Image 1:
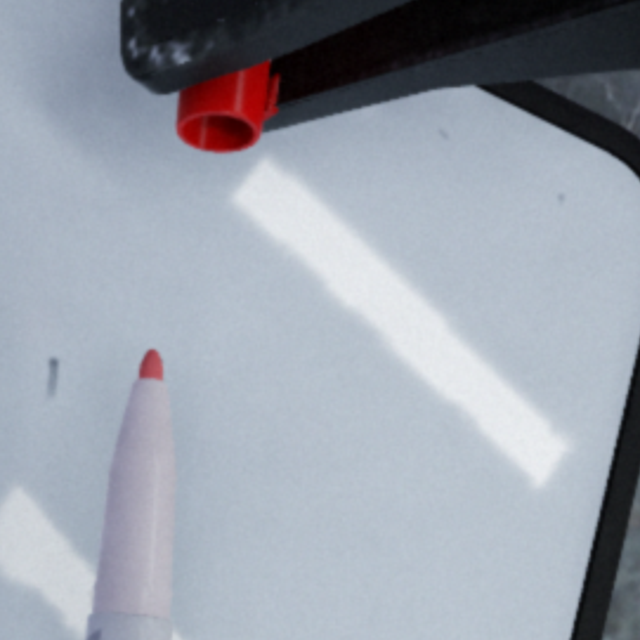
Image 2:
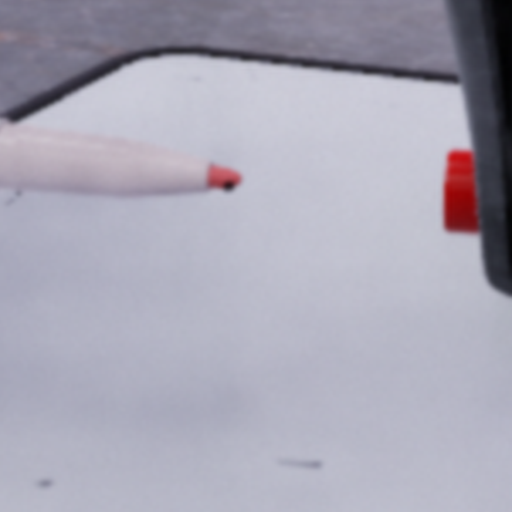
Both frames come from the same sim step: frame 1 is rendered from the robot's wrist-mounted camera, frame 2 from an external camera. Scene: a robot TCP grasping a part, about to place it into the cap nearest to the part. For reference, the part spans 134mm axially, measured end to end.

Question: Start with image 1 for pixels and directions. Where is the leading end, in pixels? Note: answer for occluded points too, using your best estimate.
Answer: (153, 350)
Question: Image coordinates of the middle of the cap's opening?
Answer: (218, 132)
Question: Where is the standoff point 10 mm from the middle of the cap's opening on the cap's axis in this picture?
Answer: (209, 211)
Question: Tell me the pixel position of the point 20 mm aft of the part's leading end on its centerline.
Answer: (139, 512)
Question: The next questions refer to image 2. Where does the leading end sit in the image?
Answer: (241, 180)
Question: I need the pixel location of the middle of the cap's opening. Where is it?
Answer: (448, 191)
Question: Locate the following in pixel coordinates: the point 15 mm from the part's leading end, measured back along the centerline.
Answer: (131, 169)
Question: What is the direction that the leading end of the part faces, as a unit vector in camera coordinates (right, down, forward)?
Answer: [0.99, 0.09, -0.11]
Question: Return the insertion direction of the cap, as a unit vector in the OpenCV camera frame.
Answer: [0.99, 0.04, -0.14]
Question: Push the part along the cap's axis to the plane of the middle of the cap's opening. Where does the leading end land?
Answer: (451, 191)
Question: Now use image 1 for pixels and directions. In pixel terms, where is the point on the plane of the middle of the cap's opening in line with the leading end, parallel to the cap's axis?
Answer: (177, 130)
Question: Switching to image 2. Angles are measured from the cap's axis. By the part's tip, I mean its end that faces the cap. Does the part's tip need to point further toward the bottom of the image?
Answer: No
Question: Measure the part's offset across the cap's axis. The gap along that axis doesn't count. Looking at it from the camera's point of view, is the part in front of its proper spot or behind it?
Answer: behind
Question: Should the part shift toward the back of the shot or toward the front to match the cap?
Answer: Toward the front
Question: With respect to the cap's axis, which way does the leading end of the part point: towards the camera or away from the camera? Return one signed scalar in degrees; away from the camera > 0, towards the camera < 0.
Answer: 2
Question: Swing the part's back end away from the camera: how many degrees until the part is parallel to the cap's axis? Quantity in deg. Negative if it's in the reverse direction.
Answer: 2
